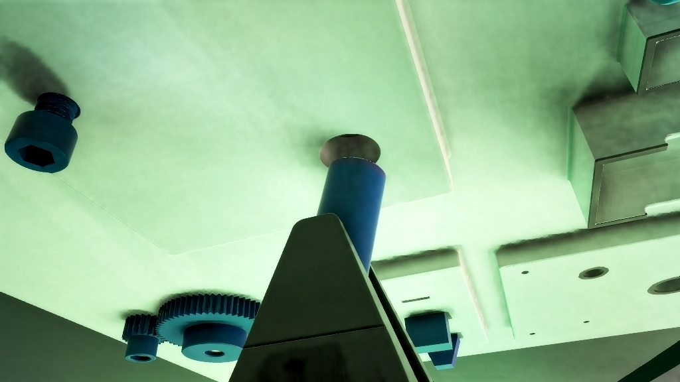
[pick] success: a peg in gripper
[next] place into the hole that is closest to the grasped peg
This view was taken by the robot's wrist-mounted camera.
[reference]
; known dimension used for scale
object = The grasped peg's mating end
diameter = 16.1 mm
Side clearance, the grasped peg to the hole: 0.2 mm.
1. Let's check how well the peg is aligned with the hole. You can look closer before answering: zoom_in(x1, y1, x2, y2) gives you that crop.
zoom_in(260, 100, 420, 260)
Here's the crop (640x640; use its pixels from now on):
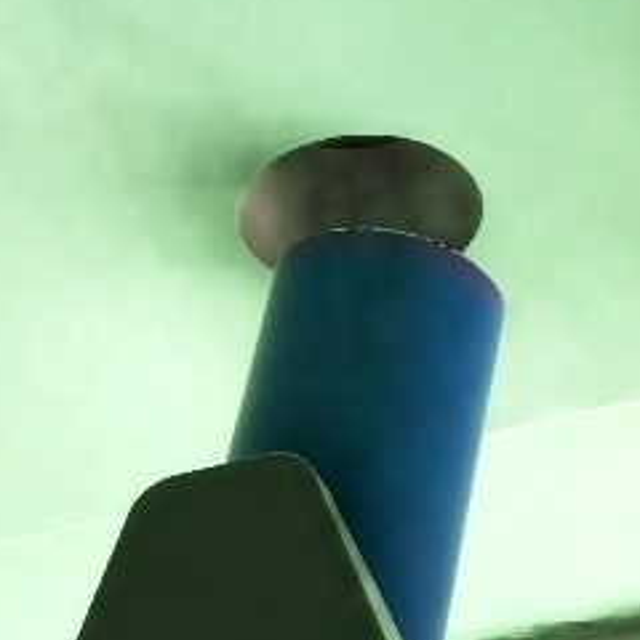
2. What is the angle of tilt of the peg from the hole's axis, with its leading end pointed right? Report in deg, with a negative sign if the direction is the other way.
14
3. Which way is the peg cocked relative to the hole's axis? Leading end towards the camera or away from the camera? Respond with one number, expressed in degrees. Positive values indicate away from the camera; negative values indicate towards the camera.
-4
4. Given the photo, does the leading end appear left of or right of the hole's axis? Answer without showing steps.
right
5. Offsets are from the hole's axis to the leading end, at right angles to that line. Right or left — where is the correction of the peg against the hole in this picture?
Left
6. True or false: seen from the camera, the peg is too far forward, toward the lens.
False
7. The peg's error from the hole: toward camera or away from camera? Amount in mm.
Away from camera, 2 mm.
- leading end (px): x=390, y=291
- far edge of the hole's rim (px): x=365, y=291
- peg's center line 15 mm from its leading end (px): x=348, y=483
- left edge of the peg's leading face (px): x=275, y=275
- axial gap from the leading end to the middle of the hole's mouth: 5 mm
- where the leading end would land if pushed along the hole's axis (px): x=386, y=232
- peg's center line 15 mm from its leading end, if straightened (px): x=403, y=476
